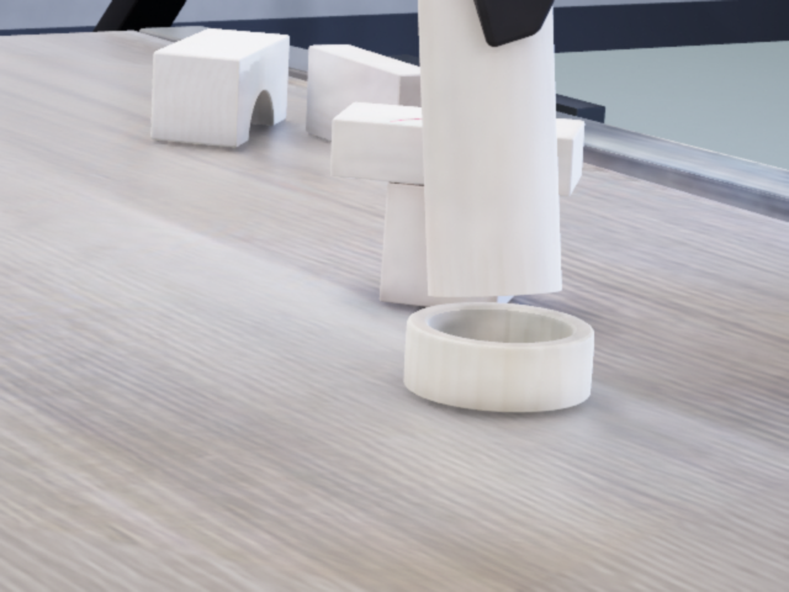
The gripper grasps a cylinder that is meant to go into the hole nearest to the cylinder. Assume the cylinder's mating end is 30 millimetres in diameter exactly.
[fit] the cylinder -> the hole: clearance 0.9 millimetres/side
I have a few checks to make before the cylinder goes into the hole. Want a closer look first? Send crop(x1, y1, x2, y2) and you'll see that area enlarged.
crop(260, 0, 640, 380)
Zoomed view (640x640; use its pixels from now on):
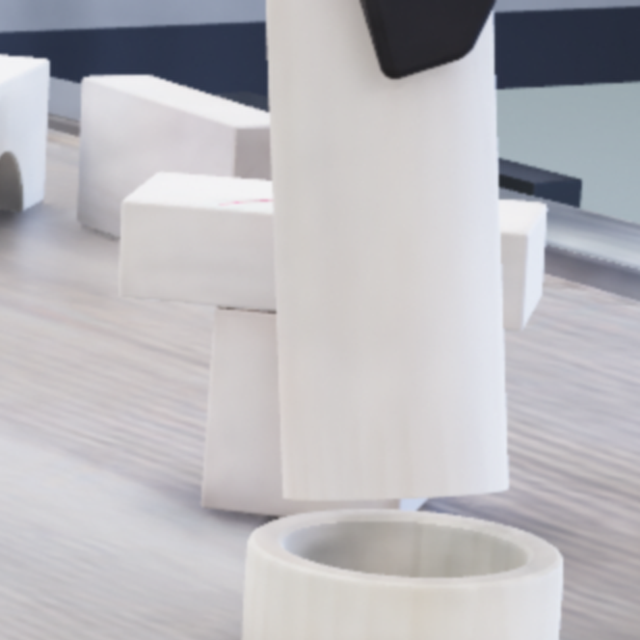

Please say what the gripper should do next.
Swing the cylinder's tail end 6 degrees right and 10 degrees to the near side, pivoting on its lower end. Shift the cylinder 1.8 mm right. Then guide it straight in.

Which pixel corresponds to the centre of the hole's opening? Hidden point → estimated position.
[406, 544]

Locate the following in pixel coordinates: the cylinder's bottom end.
[395, 493]

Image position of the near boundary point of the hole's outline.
[404, 575]

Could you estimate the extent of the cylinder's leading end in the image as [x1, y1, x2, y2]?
[283, 486, 508, 500]

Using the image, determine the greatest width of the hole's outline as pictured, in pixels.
248 px

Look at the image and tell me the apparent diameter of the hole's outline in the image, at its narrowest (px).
59 px

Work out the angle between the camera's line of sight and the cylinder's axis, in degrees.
87 degrees

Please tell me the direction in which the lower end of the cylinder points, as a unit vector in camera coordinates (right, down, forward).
[0.04, 1.00, 0.05]

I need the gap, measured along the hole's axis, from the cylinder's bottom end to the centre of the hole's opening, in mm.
7.0 mm

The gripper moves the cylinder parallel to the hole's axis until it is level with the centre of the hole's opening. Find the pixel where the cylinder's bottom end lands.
[392, 544]
